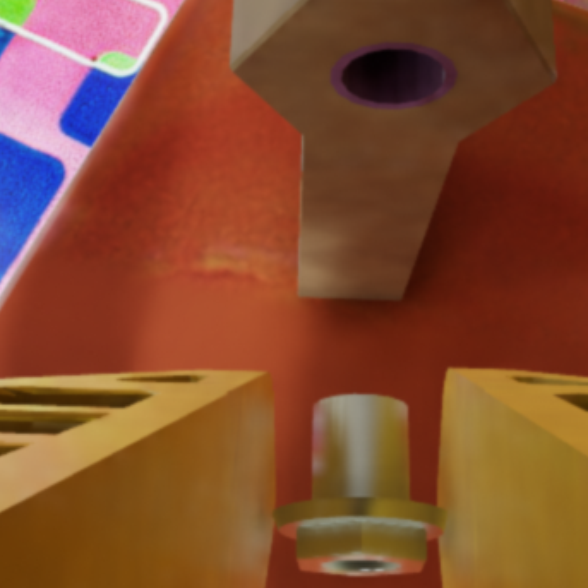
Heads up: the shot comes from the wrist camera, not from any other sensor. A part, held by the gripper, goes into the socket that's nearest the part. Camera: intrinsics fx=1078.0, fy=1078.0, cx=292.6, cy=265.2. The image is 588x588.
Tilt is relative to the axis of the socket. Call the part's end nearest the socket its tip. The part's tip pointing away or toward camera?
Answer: away
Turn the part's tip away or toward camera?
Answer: toward
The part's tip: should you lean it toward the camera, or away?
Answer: toward
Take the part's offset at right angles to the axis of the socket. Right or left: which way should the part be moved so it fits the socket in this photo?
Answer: right
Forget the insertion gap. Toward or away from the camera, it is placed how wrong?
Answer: Too much toward the camera
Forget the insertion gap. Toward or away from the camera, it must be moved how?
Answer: Away from the camera
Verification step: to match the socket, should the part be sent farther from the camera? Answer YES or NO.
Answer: YES
